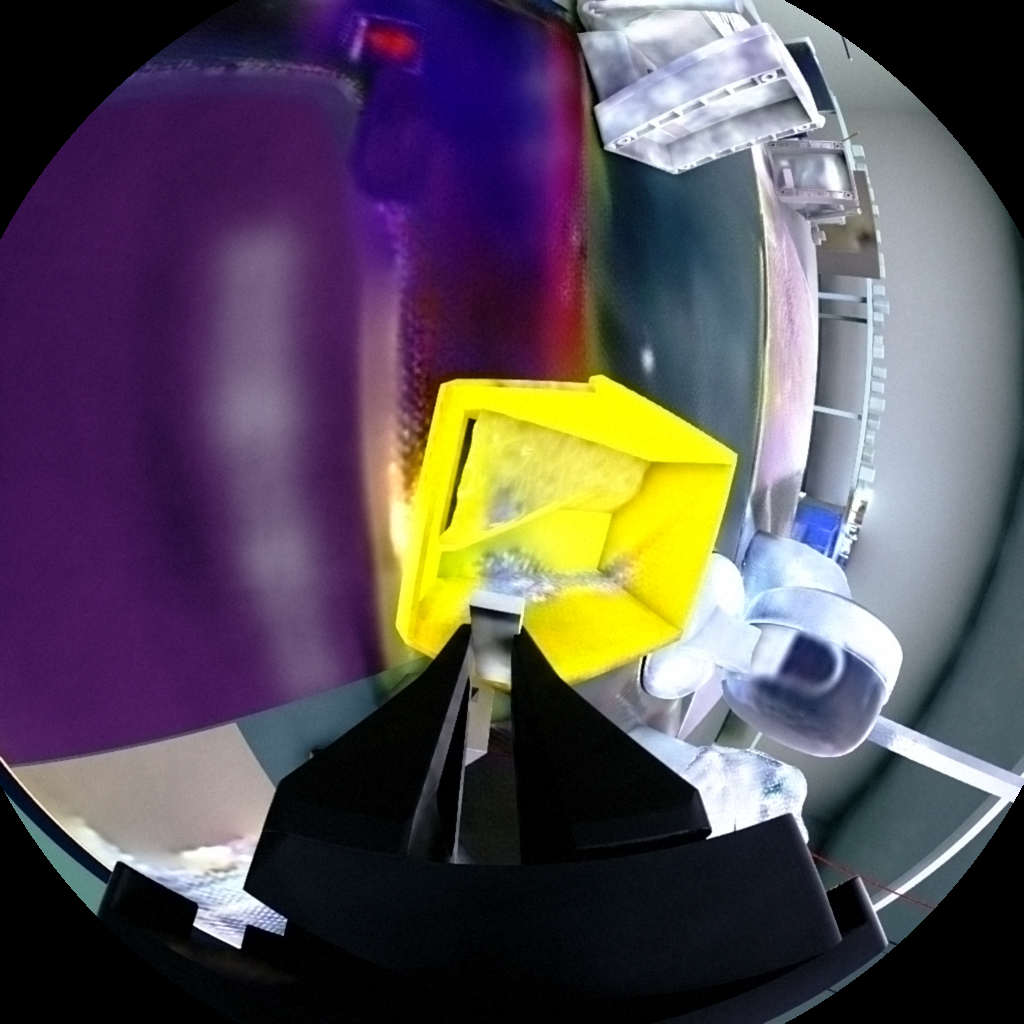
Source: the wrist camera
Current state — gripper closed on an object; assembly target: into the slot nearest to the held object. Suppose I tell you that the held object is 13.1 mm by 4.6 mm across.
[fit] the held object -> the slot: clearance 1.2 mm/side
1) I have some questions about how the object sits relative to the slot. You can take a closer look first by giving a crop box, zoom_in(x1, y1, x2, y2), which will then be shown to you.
zoom_in(400, 560, 580, 740)
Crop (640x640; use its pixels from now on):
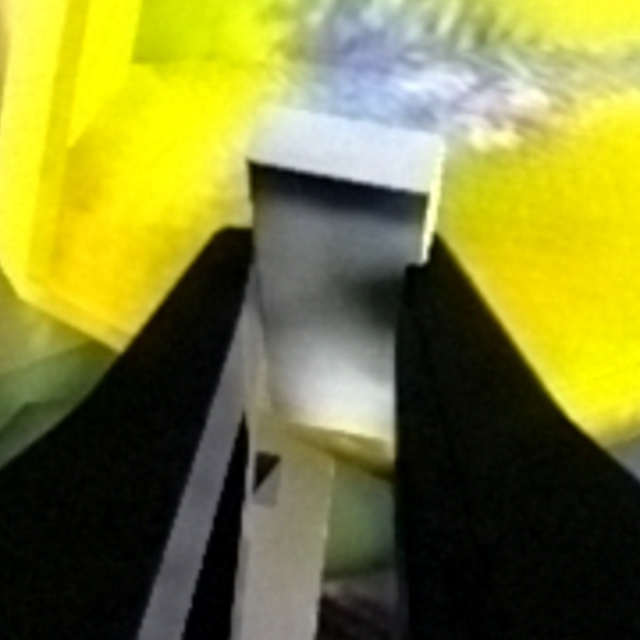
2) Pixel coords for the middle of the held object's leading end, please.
[337, 409]
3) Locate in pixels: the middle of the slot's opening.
[216, 469]
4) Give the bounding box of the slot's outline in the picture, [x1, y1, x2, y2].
[147, 428, 283, 509]
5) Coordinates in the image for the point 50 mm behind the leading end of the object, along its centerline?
[346, 182]
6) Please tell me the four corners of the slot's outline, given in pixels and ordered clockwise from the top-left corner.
[157, 428], [283, 456], [276, 509], [147, 481]
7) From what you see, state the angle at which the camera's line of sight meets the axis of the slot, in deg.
22 deg
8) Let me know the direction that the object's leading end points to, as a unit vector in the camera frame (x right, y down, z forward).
[-0.05, 0.67, 0.74]
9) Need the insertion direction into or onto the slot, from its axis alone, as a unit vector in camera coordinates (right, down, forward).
[-0.31, 0.68, 0.67]
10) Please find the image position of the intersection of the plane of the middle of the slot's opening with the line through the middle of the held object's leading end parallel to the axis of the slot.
[272, 489]
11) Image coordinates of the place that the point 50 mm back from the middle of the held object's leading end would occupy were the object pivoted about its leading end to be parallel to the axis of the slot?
[524, 167]
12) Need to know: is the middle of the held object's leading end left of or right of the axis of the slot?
right
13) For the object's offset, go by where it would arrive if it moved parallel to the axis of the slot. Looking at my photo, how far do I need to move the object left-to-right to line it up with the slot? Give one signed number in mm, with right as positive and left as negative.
-6.9 mm
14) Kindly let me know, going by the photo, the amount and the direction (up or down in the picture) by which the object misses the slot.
Down, 1.7 mm
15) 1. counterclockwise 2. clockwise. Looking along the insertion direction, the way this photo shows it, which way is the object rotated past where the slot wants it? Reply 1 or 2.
2
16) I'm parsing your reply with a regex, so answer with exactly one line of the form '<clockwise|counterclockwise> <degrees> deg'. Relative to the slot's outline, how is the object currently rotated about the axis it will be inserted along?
clockwise 5 deg
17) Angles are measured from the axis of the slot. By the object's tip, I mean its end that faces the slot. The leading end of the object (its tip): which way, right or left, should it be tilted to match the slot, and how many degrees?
Left, 15°
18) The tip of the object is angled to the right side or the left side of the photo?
It is angled to the right side.
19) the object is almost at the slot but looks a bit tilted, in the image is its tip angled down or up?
its tip is angled up.
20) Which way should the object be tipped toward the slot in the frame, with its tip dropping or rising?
dropping
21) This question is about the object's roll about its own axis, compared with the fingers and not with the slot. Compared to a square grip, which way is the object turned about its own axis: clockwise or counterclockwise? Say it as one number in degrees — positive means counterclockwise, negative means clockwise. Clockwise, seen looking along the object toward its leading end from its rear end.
-10
